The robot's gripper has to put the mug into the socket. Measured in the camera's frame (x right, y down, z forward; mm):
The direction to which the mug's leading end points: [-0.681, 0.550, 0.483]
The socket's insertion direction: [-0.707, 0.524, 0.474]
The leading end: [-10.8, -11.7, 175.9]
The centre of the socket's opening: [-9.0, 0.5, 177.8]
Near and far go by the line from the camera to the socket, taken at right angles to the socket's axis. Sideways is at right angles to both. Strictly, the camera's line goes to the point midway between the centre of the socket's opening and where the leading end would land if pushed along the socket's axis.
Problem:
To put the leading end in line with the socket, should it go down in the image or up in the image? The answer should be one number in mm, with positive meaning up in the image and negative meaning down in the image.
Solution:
-10.8
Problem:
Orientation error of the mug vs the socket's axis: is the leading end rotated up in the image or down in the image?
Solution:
down
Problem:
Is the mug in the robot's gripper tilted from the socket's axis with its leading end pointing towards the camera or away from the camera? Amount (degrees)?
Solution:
0 deg
